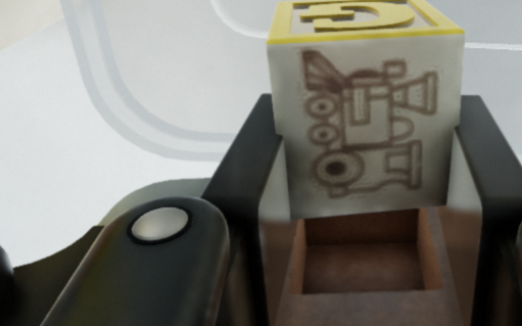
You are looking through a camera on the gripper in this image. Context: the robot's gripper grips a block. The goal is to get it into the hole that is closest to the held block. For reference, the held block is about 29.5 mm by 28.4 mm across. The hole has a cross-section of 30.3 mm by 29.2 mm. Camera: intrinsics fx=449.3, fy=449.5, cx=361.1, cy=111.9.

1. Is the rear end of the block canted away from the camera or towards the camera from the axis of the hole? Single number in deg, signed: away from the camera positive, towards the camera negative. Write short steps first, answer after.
If it were straight, the block would be seen about 54° from end-on
It's seen about 58° from end-on
Its rear end leans 58 - 54 = 4° away from the camera, so its leading end points towards the camera
Answer: 4
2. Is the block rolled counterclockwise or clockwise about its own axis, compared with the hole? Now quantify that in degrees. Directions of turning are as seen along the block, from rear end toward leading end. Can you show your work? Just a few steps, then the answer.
Across its leading end, its midline runs from [288, 174] to [432, 162]
Matched to the hole, that would run from [289, 171] to [433, 165]
So it's rolled about 5° counterclockwise
Answer: Counterclockwise, 5 degrees
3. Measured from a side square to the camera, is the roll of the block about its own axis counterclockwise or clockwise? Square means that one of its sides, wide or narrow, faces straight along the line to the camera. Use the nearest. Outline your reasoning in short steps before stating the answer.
Across its leading end, its midline runs from [288, 174] to [432, 162]
Square to the camera, that would run from [289, 170] to [433, 166]
So it's rolled about 6° counterclockwise
Answer: Counterclockwise
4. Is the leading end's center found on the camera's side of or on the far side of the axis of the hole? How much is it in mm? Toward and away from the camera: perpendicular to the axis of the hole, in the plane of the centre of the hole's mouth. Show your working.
Leading end at [361, 168], hole at [363, 234]
Gap along the axis ≈ 17.8 mm
Pushed straight in, it lands at [362, 235]
Its miss has a component of 1.7 px towards the camera
Scale that way ≈ 3.35 px/mm
Offset = 1.7 / 3.35 = 0.5 mm
Answer: Camera's side, 0.5 mm
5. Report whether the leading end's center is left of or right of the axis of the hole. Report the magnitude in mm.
Left, 0.2 mm
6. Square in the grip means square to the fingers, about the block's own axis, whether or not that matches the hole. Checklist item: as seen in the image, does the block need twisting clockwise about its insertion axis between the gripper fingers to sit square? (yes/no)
Yes
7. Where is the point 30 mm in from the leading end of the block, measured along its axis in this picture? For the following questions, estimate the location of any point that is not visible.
[357, 15]
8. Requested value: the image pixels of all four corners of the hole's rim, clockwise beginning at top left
[301, 191], [420, 188], [443, 289], [287, 294]
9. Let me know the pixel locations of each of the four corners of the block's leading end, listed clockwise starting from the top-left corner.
[290, 139], [415, 129], [454, 207], [285, 222]
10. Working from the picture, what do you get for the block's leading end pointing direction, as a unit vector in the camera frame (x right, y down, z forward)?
[0.02, 0.91, 0.42]
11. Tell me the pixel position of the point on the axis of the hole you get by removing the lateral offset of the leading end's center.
[362, 166]
